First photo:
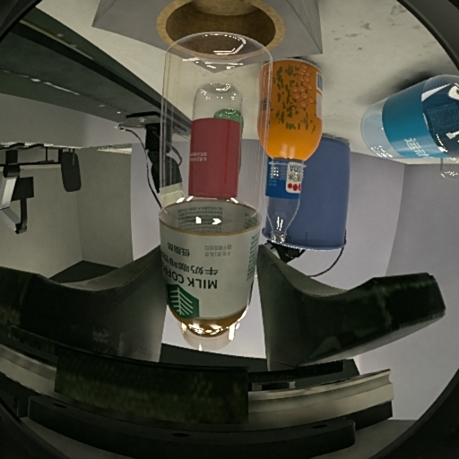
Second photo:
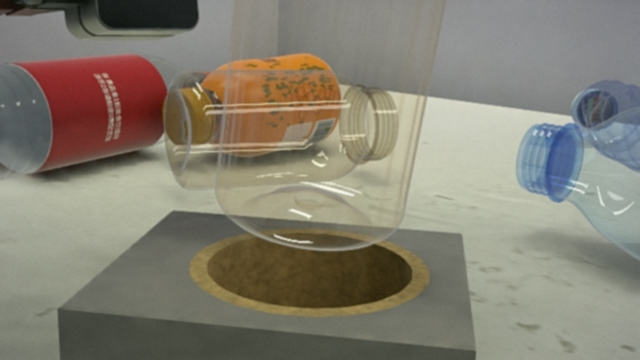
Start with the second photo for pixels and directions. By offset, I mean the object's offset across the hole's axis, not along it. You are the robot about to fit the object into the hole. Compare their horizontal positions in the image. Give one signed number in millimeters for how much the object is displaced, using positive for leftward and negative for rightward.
+1.2 mm

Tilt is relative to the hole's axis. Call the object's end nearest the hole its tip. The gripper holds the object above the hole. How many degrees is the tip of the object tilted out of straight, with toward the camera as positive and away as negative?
-6°

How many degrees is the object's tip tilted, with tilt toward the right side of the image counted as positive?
-6°

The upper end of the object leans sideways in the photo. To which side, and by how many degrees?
Right, 6°

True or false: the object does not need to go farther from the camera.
True

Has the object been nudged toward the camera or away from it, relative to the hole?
Away from it
